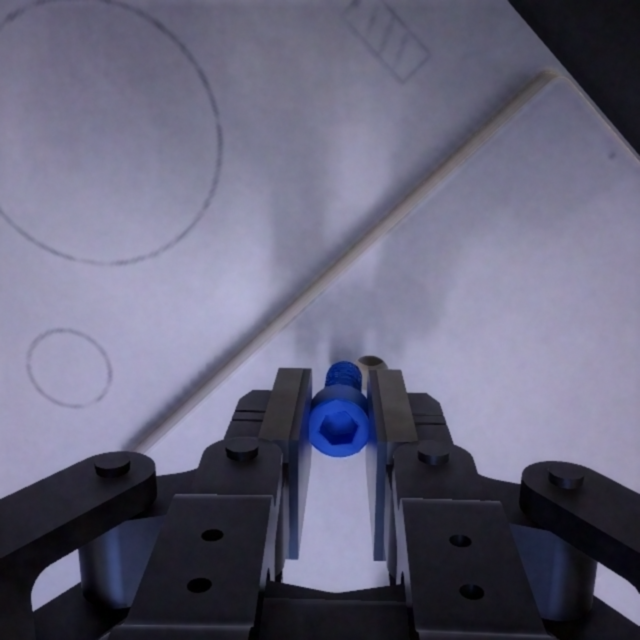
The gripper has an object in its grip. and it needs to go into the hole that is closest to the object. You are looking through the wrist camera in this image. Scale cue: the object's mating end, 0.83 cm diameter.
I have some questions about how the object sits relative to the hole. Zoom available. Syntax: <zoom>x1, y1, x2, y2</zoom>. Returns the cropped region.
<zoom>290, 320, 440, 470</zoom>
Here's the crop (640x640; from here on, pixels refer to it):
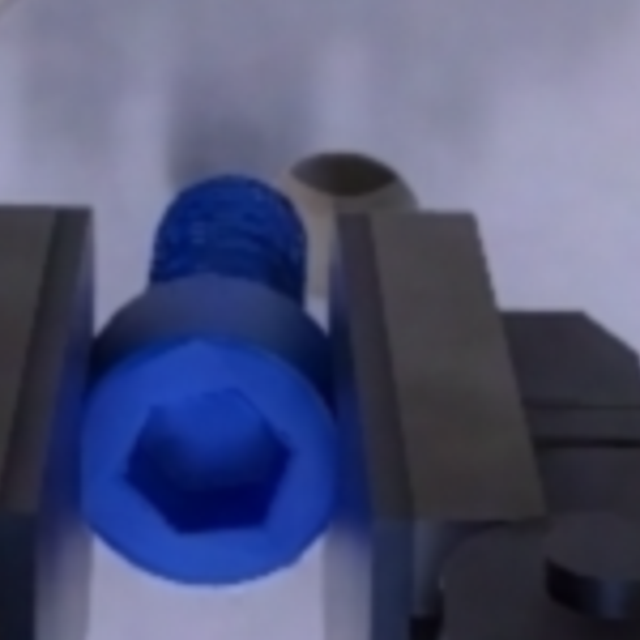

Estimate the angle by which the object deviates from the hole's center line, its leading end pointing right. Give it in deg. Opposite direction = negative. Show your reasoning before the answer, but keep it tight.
Leading end at (231, 244)
20 mm back along its center line: (212, 394)
If it were straight, that would be at (209, 420)
The difference has a component of 1.3 px right
At about 20.51 px/mm, that's 1.3 / 20.51 = 0.1 mm
Its tail end leans asin(0.1 / 20) = 0° that way
So: 0

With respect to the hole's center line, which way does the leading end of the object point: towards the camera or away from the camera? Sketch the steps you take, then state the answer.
If it were straight, the object would be seen about 26° from end-on
It's seen about 22° from end-on
Its tail end leans 26 - 22 = 4° towards the camera, so its leading end points away from the camera
So: Away

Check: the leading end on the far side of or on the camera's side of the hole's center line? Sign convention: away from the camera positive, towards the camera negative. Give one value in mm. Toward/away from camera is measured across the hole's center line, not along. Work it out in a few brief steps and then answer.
Leading end at (231, 244), hole at (340, 228)
Gap along the axis ≈ 4.6 mm
Pushed straight in, it lands at (236, 208)
Its miss has a component of 10.2 px towards the camera
Scale that way ≈ 16.23 px/mm
Offset = 10.2 / 16.23 = 0.6 mm
So: -0.6

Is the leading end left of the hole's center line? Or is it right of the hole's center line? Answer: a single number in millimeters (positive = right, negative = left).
-5.9

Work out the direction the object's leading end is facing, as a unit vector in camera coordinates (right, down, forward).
[0.08, -0.29, 0.95]

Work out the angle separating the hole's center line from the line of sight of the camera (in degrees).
25°
